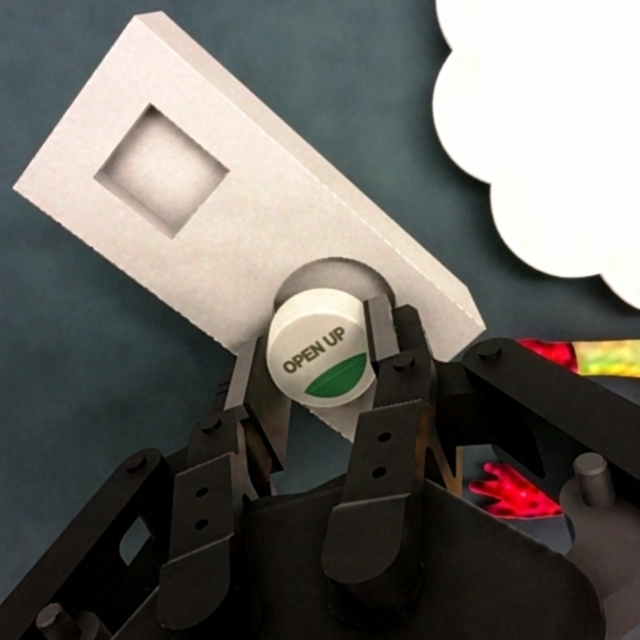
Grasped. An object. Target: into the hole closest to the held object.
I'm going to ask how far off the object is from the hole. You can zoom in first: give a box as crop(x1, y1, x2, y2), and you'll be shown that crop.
crop(220, 190, 480, 450)
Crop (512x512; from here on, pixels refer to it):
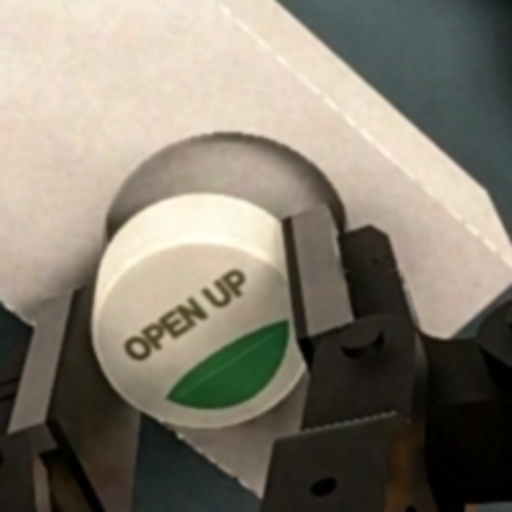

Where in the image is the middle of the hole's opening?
(226, 248)

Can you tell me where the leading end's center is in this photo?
(204, 290)

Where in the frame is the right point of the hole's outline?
(350, 246)

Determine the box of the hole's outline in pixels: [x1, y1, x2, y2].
[102, 132, 350, 355]

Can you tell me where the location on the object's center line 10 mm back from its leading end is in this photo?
(202, 323)

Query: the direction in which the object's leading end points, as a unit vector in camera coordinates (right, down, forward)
[0.02, -0.44, 0.90]

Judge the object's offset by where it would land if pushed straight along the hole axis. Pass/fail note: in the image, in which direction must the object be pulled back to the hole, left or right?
Right

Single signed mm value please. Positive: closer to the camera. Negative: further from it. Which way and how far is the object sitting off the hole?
-5.3
